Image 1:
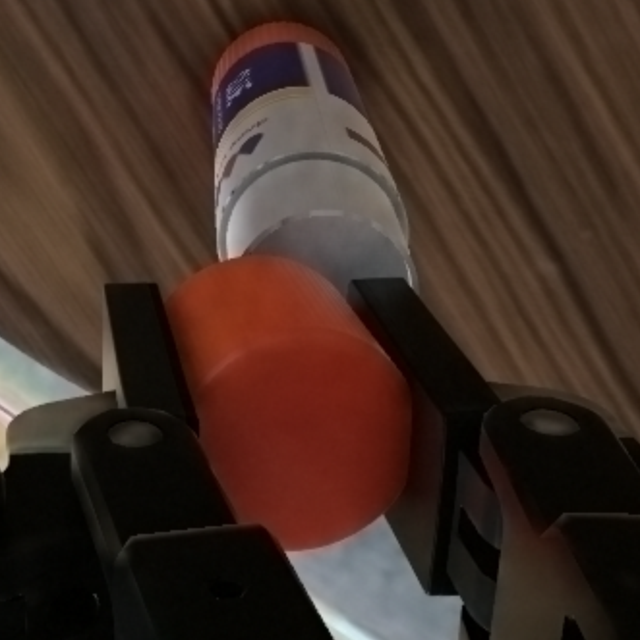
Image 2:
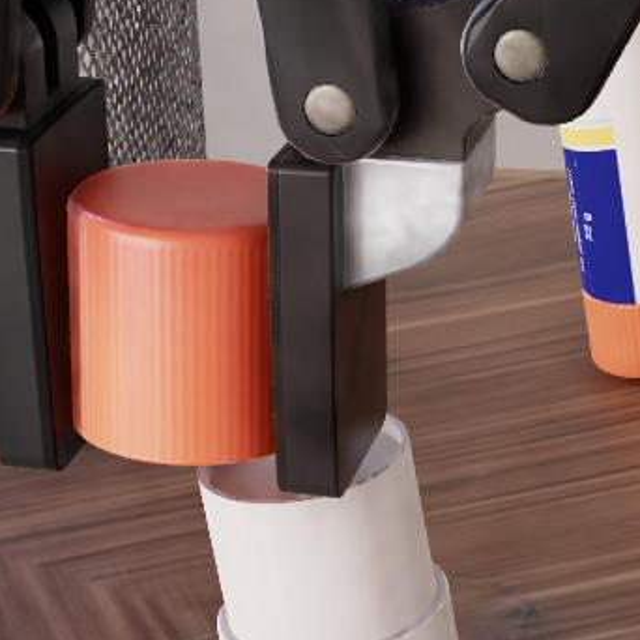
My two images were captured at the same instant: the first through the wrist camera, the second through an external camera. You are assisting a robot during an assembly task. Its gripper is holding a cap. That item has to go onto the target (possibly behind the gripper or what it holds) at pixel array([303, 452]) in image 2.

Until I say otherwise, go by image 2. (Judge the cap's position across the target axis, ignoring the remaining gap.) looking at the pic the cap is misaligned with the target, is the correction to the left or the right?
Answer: to the right

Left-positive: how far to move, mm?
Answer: -10.5 mm

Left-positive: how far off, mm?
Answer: 10.5 mm

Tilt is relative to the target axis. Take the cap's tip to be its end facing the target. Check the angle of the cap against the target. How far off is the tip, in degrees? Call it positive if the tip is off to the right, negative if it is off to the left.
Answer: -11°

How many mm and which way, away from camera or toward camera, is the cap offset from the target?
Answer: 1.4 mm toward the camera.

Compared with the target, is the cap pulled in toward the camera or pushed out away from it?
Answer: Pulled in
